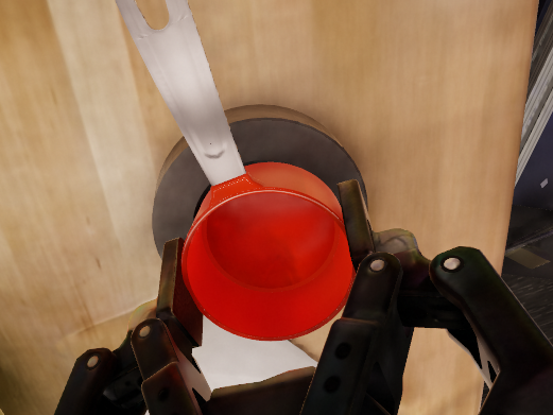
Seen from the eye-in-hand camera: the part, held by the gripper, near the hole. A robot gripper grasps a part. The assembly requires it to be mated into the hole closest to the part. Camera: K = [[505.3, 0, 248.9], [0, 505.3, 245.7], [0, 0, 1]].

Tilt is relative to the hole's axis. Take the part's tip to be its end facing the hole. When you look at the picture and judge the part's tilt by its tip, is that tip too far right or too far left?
The tip is too far right.
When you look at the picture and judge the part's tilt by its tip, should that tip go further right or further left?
The tip should go further left.
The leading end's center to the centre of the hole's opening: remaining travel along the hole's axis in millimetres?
29.1 mm
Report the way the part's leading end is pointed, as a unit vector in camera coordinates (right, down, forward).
[0.05, -0.45, 0.89]
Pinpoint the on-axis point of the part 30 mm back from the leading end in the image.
[268, 268]
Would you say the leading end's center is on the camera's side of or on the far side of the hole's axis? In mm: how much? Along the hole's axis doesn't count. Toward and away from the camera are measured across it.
Camera's side, 12.1 mm
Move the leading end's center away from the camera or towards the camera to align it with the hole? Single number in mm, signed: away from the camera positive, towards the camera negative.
12.1
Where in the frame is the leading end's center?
[270, 231]
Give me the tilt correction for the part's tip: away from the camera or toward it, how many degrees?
Toward the camera, 5°
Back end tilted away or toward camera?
toward
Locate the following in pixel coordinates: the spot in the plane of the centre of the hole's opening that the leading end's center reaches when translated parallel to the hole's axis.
[261, 201]
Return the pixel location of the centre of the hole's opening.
[262, 225]
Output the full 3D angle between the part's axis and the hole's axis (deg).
9°
